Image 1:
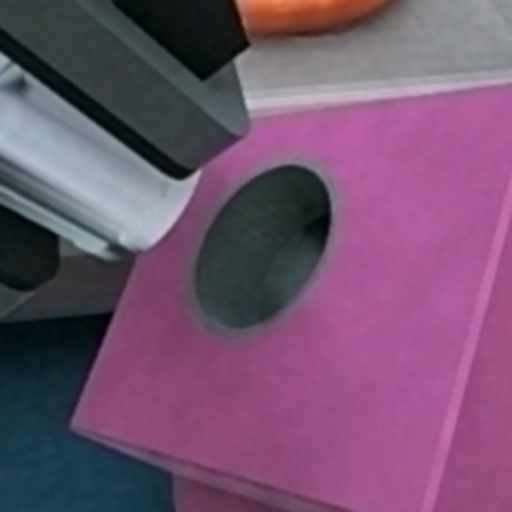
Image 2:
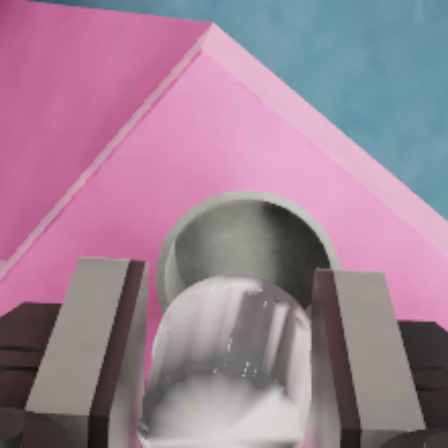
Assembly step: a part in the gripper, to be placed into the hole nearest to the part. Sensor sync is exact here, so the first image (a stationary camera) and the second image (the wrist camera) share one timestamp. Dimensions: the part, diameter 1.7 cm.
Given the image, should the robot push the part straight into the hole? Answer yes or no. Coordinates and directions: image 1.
No. Tilt the part's tail end 3° up in the image and 3° away from the camera, pivoting on its leading end. Shift the part 0.9 mm up in the image and 1.3 mm away from the camera. Then push it straight in.
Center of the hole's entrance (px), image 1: (259, 244)
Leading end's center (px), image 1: (141, 177)
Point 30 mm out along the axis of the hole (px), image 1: (36, 97)
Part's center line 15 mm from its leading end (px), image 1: (12, 105)
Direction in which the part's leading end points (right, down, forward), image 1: [0.70, 0.41, 0.59]
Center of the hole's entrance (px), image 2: (248, 280)
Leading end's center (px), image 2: (236, 351)
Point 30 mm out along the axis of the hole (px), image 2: (229, 387)
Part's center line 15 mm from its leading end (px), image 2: (222, 423)
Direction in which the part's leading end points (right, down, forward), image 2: [0.09, -0.20, 0.98]
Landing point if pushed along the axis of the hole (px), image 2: (247, 293)
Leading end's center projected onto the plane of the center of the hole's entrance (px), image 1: (261, 255)
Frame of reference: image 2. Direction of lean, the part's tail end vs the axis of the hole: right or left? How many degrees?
Left, 1°
